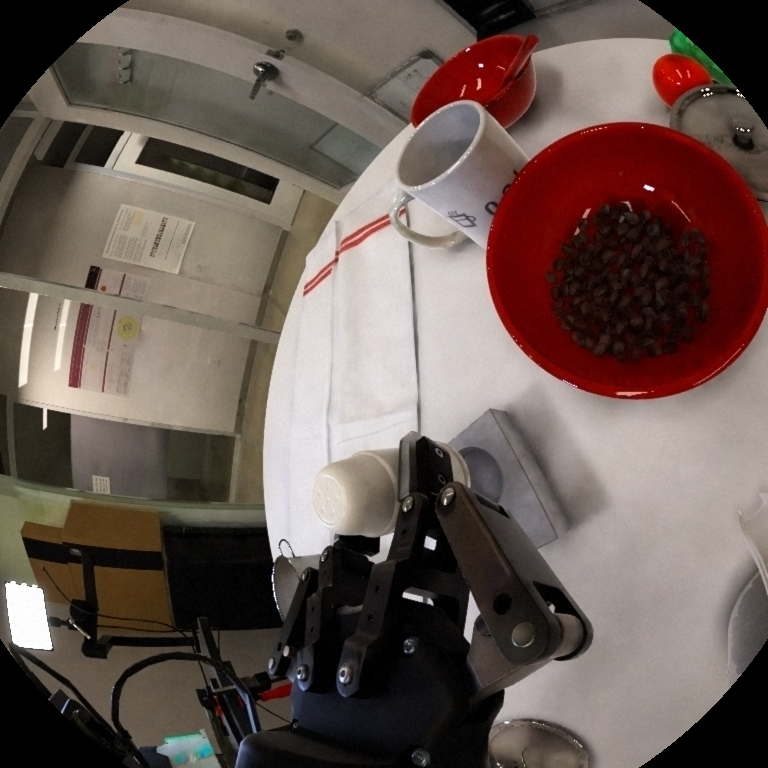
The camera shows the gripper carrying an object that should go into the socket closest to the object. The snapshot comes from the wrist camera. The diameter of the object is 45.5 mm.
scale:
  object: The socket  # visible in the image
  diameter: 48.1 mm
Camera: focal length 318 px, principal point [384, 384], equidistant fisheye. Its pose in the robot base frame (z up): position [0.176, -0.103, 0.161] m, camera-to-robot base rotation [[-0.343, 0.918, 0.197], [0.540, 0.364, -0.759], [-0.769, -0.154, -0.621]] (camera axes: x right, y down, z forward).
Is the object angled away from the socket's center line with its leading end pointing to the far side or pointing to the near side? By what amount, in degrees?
8° to the far side

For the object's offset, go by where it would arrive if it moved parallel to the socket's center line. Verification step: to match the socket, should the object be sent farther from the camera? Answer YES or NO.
YES

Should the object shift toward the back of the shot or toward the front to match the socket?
Toward the back

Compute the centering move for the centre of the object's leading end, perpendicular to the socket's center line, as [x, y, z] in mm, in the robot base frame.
[6.0, -2.1, 0.0]

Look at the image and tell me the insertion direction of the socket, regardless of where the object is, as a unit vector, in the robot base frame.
[0.00, 0.00, -1.00]

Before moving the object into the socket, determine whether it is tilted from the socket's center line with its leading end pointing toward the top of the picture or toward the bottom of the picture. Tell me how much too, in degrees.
4° up
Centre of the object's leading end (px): [433, 481]
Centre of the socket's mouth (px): [471, 482]
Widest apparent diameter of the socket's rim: 72 px
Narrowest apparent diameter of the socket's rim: 59 px
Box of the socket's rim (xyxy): [443, 446, 502, 518]
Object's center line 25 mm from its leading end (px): [405, 487]
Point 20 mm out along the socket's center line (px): [452, 485]
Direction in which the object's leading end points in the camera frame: [0.67, 0.13, 0.73]
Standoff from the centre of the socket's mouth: 43.1 mm
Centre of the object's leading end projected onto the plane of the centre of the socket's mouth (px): [477, 476]
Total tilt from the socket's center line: 9°
